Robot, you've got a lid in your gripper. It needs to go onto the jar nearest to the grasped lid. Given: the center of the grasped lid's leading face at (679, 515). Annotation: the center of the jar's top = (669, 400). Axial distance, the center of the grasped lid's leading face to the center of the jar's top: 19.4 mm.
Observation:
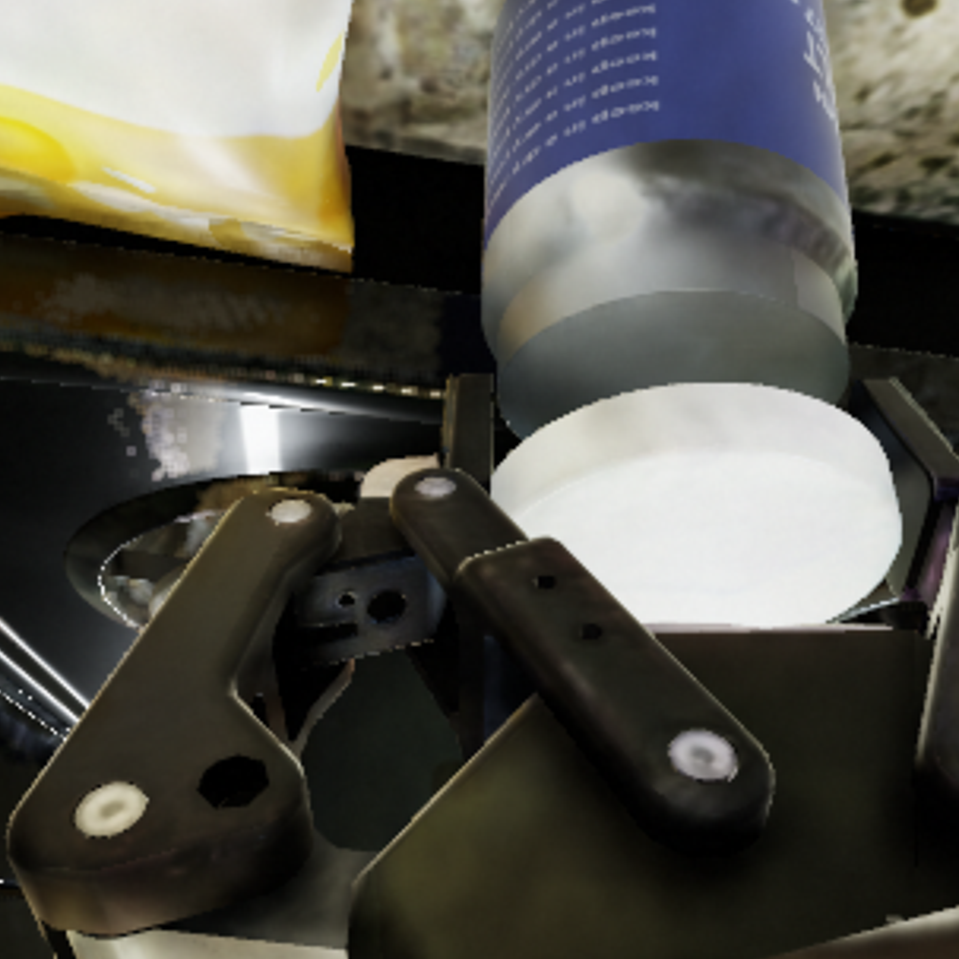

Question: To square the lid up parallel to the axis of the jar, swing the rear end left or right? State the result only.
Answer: Left

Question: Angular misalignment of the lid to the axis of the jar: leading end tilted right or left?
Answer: Left

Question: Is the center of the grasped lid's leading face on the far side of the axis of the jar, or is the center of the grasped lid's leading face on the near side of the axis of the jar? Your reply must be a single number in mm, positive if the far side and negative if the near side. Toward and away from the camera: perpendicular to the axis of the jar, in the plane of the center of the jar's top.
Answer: 4.5

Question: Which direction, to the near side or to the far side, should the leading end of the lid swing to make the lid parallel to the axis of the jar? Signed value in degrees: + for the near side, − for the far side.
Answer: 9.5

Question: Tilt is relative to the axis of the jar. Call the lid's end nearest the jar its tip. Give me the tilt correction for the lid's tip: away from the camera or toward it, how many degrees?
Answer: Toward the camera, 9.5°
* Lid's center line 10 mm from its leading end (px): (686, 568)
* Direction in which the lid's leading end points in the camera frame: [-0.01, -0.84, 0.54]
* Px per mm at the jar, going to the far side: 3.0
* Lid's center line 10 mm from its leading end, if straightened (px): (683, 572)
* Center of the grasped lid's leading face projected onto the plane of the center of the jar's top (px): (673, 413)
